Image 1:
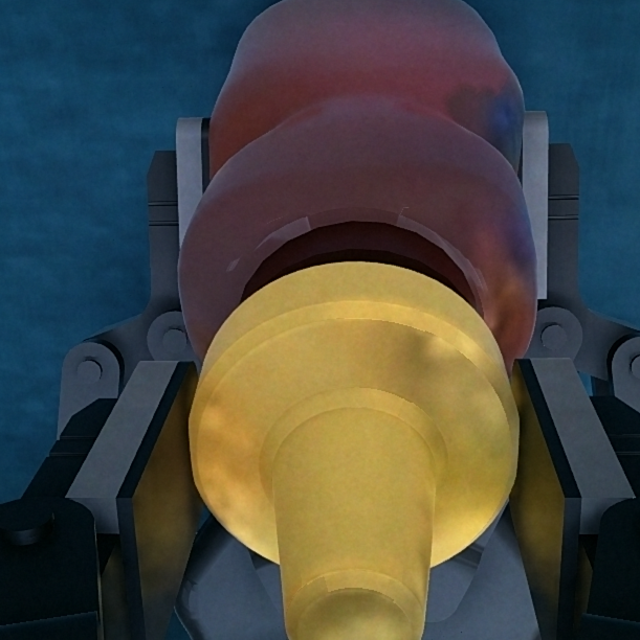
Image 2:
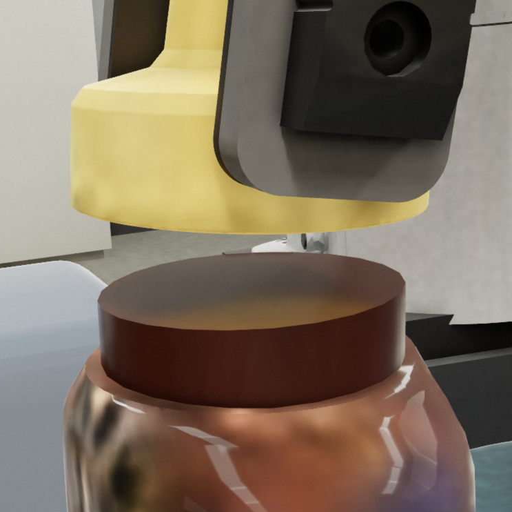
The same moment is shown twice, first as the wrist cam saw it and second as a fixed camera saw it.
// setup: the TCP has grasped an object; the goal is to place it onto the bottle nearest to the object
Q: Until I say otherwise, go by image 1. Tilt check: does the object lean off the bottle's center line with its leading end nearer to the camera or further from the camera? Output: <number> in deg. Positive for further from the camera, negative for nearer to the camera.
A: +3
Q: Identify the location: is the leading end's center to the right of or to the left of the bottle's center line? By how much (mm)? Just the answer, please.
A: Left, 0.3 mm
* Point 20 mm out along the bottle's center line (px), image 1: (355, 449)
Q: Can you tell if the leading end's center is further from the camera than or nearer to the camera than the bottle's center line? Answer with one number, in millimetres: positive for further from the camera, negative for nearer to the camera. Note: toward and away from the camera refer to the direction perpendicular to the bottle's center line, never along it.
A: -0.3
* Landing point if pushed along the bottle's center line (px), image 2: (248, 283)
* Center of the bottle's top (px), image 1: (357, 363)
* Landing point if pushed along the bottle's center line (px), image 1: (354, 360)
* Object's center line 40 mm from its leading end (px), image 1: (352, 610)
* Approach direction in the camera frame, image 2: [0.09, 0.96, 0.27]
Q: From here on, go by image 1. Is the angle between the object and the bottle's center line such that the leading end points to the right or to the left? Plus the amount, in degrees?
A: Left, 1 deg
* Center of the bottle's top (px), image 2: (246, 284)
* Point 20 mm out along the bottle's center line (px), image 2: (238, 118)
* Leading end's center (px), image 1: (353, 399)
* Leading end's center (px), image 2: (244, 206)
